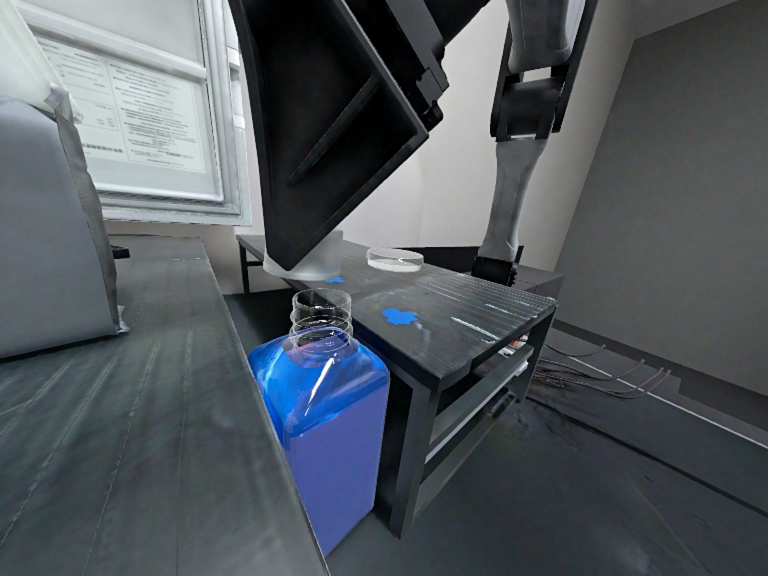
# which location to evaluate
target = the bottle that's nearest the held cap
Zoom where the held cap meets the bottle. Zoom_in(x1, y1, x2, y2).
zoom_in(220, 230, 390, 400)
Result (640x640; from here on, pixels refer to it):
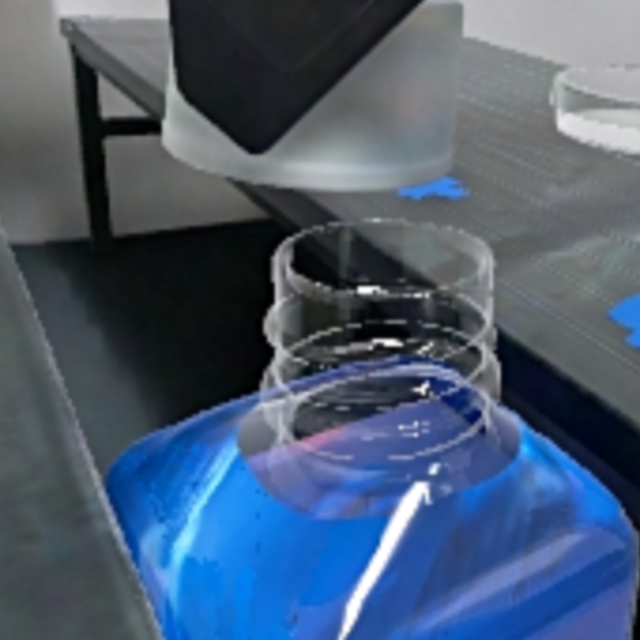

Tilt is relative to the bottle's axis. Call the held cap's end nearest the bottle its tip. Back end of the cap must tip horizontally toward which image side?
Left

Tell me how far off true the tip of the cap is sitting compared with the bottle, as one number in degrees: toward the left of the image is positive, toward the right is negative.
4.6°

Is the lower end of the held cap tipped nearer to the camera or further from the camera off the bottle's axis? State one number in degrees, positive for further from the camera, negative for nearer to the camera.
-0.5

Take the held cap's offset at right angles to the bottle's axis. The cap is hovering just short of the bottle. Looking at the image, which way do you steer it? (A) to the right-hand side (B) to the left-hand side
A

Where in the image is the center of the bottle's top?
[386, 252]

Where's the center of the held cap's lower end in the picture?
[315, 152]

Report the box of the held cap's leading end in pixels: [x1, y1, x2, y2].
[162, 119, 451, 193]

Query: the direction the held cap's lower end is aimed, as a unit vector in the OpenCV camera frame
[-0.18, 0.94, 0.28]

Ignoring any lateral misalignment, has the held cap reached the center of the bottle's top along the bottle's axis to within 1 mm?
no

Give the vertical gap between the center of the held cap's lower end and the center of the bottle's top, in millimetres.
15.2 mm

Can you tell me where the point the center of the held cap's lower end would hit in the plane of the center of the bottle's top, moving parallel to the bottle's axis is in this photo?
[316, 246]

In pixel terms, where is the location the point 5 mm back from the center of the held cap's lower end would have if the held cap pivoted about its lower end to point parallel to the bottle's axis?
[315, 119]
